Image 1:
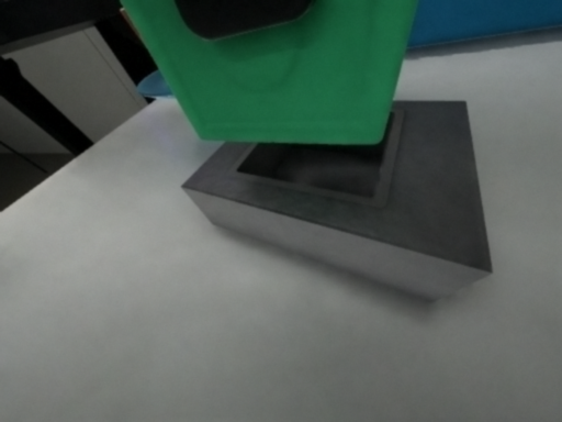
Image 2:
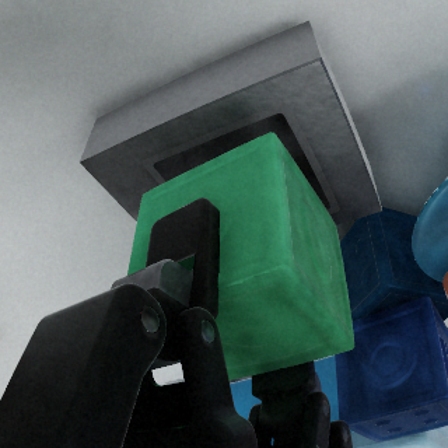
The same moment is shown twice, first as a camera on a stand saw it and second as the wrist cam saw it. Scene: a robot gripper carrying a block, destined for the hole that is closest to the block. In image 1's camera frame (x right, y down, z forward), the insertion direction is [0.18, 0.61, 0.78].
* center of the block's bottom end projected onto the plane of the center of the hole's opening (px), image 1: x=305, y=150
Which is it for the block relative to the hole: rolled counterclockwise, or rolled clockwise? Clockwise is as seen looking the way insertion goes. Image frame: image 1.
counterclockwise
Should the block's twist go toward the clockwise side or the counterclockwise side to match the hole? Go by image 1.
clockwise
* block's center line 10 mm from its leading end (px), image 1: x=297, y=66
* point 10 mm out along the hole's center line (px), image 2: x=245, y=204
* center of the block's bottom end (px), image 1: x=300, y=100
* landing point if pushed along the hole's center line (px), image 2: x=243, y=171
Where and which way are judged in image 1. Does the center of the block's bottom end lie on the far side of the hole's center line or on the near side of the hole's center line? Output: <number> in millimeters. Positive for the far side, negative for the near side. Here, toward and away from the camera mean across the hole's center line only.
-7
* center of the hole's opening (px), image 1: x=318, y=140
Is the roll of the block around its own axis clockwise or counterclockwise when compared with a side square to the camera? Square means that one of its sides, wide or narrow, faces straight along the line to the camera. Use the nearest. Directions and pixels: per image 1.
clockwise
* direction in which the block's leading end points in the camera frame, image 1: [0.20, 0.62, 0.76]
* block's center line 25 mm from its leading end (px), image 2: x=244, y=263
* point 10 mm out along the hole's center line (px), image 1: x=317, y=118
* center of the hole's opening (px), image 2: x=245, y=187
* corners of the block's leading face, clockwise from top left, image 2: x=140, y=192, x=273, y=127, x=337, y=224, x=220, y=267
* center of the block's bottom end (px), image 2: x=243, y=208
